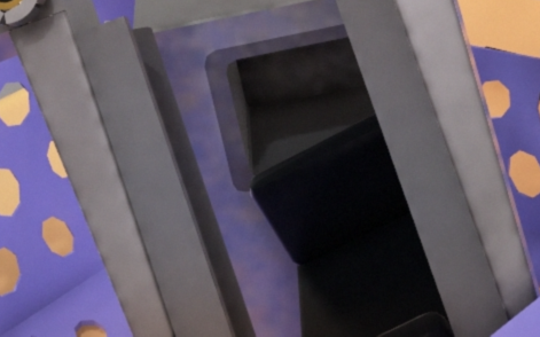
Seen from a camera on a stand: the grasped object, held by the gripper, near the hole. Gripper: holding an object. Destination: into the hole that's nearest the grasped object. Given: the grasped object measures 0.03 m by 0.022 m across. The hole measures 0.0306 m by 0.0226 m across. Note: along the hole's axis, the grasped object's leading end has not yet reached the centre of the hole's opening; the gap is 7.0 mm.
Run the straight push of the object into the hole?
Not yet. Roll the object 17.5° clockwise, as seen from its back end. Shift the object 3 mm left and 13 mm to the near side. Then slide it straight in.
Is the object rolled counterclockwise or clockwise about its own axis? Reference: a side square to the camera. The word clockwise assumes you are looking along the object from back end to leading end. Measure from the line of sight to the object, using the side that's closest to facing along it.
counterclockwise
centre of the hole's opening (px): (324, 103)
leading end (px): (352, 186)
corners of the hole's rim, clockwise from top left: (223, 62), (400, 26), (423, 143), (251, 177)
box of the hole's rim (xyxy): [223, 26, 423, 177]
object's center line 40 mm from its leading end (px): (366, 303)
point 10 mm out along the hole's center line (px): (328, 128)
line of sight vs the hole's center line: 24.9°
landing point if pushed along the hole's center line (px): (349, 168)
